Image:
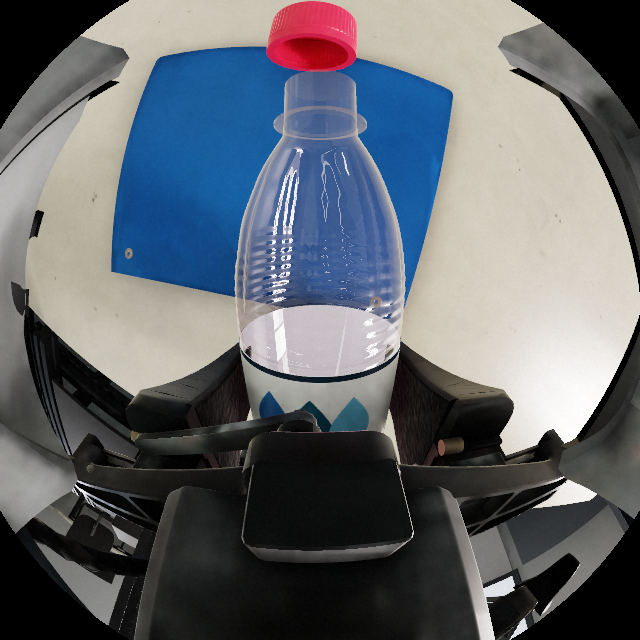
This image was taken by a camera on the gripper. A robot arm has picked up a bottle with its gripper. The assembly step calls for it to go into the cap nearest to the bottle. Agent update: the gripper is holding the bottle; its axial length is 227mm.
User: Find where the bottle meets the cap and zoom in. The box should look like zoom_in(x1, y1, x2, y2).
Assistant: zoom_in(130, 0, 520, 390)
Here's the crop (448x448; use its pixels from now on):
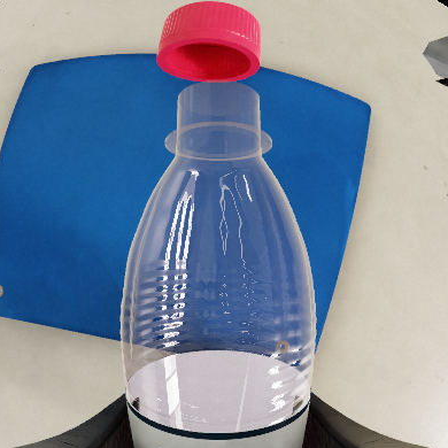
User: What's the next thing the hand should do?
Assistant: Tilt the bottle's back end 4 deg to the left and 7 deg away from the viewer, pivoting on its leading end. Shift the bottle 4.5 mm to the left and 3.2 mm toward the viewer. Then push it straight in.
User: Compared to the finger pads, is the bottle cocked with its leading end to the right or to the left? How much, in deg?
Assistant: 1 deg right
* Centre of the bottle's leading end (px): (218, 99)
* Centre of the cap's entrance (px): (208, 62)
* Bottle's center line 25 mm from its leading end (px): (218, 167)
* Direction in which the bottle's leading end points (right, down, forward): [0.00, -0.93, -0.38]
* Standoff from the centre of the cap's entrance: 12.9 mm
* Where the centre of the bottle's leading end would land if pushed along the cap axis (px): (221, 68)
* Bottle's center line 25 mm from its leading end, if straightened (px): (212, 169)
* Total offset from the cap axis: 5.5 mm
